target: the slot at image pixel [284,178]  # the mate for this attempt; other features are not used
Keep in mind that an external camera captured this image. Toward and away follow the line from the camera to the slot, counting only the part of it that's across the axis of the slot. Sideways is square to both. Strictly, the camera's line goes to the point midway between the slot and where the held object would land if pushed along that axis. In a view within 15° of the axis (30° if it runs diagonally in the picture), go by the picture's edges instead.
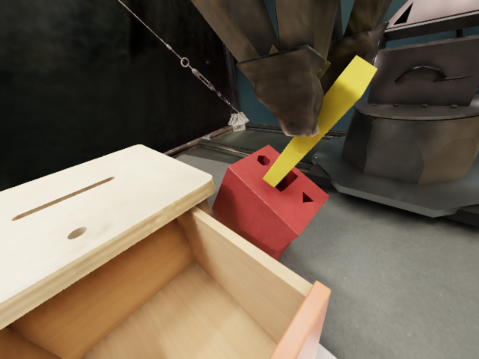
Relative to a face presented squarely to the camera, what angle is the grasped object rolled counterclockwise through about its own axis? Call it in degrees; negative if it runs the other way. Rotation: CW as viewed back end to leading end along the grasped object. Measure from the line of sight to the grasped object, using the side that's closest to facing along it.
+2.5
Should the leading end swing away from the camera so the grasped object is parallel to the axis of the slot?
no
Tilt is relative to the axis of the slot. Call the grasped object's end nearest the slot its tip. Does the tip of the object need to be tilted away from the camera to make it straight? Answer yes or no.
no
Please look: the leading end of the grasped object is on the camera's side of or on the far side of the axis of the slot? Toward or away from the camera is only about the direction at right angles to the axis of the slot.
camera's side
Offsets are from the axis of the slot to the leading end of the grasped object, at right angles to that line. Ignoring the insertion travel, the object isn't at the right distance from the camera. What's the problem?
It's too close to the camera.
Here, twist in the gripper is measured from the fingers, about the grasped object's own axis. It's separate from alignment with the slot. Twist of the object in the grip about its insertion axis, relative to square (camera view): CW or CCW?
CCW
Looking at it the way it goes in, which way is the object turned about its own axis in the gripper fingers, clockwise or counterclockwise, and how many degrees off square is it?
10.8° counterclockwise
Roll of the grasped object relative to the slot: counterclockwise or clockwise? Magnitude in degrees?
11.0 deg counterclockwise
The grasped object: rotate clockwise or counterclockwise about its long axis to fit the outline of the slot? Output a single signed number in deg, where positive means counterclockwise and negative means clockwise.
-11.0
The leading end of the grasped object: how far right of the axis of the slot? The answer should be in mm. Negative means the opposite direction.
-7.4
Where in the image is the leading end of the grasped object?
(276, 172)
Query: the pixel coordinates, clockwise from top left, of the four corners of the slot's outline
(268, 180), (287, 166), (298, 176), (281, 192)
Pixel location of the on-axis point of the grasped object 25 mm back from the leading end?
(293, 152)
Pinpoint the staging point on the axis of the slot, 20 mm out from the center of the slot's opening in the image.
(298, 161)
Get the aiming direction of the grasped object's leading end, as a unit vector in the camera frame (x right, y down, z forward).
[-0.22, 0.44, 0.87]
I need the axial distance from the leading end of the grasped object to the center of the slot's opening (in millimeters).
9.1
